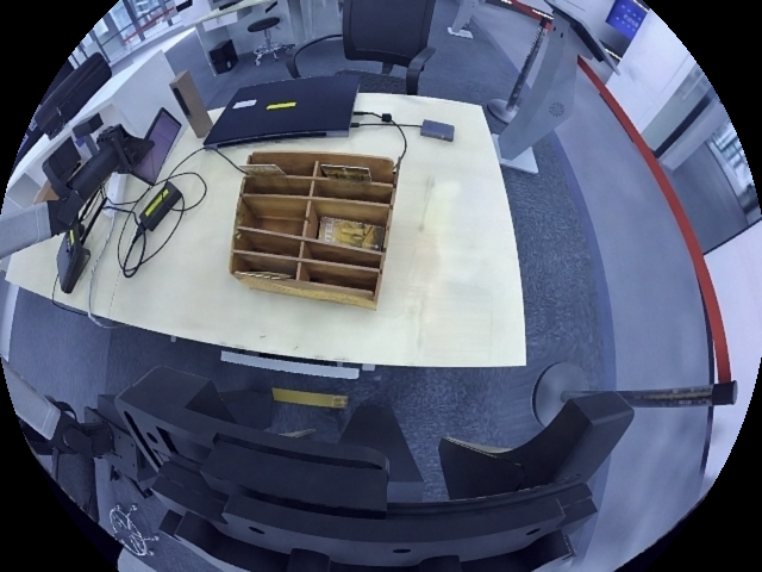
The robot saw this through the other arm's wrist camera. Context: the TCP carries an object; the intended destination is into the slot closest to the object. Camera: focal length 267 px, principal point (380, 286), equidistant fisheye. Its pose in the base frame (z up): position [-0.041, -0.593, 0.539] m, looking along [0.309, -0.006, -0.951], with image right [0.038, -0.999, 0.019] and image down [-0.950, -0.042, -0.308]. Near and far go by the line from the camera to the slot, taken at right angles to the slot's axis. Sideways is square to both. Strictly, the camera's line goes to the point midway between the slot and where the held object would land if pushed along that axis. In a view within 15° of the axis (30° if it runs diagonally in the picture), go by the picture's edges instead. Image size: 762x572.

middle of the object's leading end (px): (172, 115)
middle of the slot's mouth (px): (182, 102)
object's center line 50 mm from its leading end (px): (162, 134)
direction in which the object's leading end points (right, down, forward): [0.23, -0.97, 0.06]
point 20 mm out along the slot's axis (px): (177, 107)
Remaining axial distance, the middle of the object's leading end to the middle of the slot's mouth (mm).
Unclear at this size: probably 0 to 46 mm. A closer look would settle it.
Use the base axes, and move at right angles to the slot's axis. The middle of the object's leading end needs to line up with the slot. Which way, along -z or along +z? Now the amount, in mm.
Can't tell exactly from this view: probably between 4 mm +z and 18 mm +z. A closer look or another angle would help.
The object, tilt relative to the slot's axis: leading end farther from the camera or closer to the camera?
closer
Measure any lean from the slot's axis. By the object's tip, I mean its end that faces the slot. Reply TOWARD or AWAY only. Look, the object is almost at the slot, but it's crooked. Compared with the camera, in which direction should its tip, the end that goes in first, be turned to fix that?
AWAY
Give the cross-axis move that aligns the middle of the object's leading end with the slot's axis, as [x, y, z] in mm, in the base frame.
[0.0, -13.7, 8.7]
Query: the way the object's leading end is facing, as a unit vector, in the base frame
[0.95, -0.19, 0.25]
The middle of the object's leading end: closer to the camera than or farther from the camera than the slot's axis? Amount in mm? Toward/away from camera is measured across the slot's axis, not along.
Unclear from this view: probably between 13 mm farther and 30 mm farther. A closer look or another angle would help.
